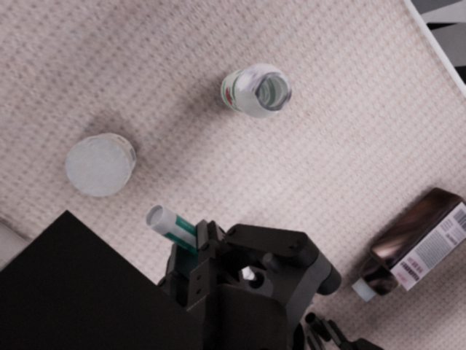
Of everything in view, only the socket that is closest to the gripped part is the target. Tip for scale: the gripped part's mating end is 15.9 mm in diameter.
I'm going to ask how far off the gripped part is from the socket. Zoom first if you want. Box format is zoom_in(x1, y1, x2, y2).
zoom_in(210, 230, 310, 330)
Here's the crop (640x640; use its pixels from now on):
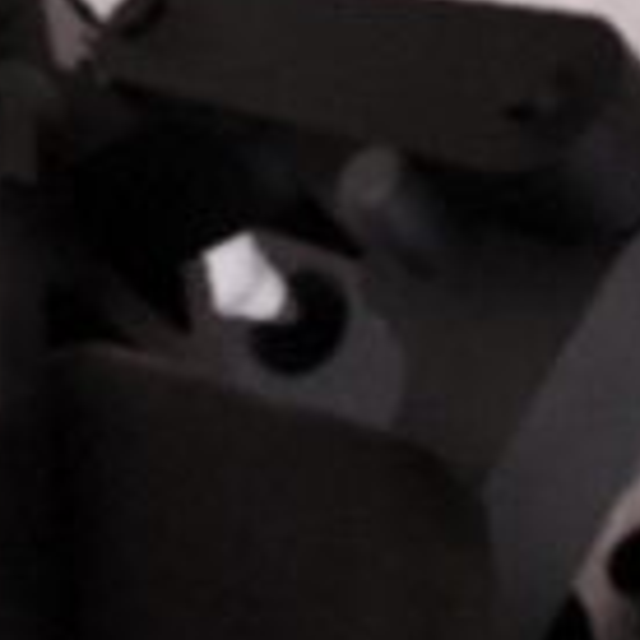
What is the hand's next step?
Tilt the gripped part's rear end 3 deg to the near side, pivoting on its leading end. Move the gripped part 0.7 mm to the far side. Then slide it straight in.
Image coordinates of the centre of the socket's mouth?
[294, 315]
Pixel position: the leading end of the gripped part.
[291, 313]
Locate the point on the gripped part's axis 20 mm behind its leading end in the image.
[220, 268]
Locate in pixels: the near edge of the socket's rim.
[338, 345]
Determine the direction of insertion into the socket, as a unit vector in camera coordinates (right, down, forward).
[0.49, 0.54, 0.69]
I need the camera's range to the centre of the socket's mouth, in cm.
27.6 cm
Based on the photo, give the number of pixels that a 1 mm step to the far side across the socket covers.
6.3
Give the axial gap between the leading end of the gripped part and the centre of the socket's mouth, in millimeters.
2.2 mm
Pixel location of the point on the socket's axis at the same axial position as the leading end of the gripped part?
[288, 311]
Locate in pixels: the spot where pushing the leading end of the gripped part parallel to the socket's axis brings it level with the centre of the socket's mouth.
[298, 317]
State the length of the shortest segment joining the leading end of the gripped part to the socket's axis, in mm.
0.7 mm
